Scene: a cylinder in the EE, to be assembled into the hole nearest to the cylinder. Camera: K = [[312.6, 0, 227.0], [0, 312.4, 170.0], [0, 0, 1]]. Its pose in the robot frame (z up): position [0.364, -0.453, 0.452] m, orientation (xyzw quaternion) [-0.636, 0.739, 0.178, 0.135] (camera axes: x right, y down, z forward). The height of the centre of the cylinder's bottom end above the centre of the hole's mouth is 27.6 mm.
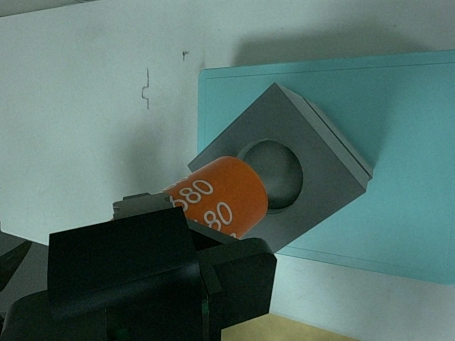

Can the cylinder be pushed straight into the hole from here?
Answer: Not yet. Tilt the cylinder's rear end 12° up in the image and 24° closer to the camera, pivoting on its leading end. Shift the cylinder 2 mm up in the image and 11 mm closer to the camera. Then guide it straight in.
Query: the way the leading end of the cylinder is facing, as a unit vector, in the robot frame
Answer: [0.28, -0.35, -0.89]
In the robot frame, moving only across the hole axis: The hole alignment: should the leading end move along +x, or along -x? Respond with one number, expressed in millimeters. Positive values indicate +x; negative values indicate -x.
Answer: 4
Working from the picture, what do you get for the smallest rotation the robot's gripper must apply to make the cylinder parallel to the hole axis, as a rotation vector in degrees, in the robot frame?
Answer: [21, 17, 0]
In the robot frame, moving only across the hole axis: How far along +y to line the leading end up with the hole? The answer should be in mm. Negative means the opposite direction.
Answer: -10
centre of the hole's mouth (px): (265, 177)
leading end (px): (237, 190)
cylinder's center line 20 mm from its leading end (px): (215, 205)
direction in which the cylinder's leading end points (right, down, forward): [0.65, -0.40, 0.64]
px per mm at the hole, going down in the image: 1.5
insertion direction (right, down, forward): [0.43, -0.09, 0.90]
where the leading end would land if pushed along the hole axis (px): (253, 184)
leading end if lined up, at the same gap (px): (251, 182)
